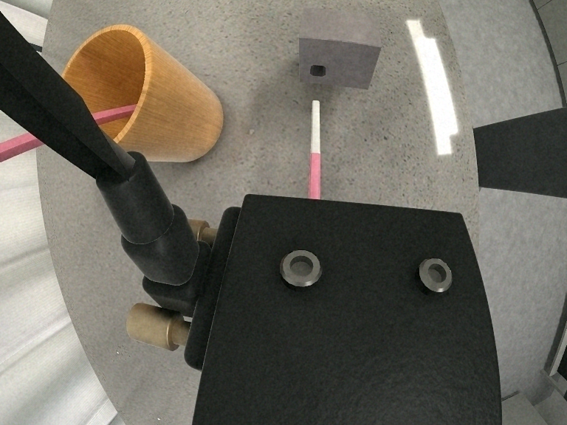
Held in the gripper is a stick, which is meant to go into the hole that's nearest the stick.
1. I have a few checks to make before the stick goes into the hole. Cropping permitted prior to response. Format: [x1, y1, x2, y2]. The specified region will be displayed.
[260, 40, 360, 140]
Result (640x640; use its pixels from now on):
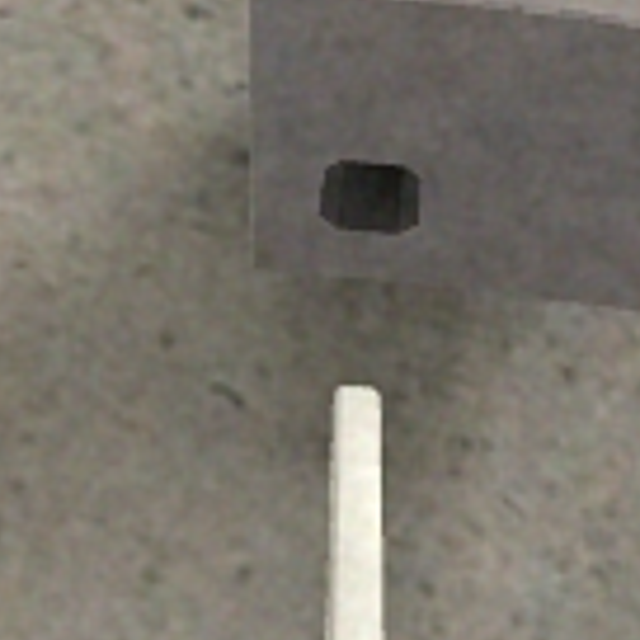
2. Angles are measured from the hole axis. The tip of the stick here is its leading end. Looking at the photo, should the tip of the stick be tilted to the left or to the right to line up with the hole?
To the right.
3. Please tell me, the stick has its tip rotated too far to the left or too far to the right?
Too far to the left.
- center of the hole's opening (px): (370, 198)
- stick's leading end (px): (356, 395)
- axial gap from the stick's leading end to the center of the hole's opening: 24.1 mm
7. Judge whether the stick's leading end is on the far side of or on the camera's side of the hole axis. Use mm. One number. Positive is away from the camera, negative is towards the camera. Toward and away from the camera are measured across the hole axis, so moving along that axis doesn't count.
5.7
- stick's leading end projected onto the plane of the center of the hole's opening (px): (369, 232)
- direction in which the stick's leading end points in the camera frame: [0.06, -0.97, 0.24]
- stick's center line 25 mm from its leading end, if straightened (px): (338, 594)
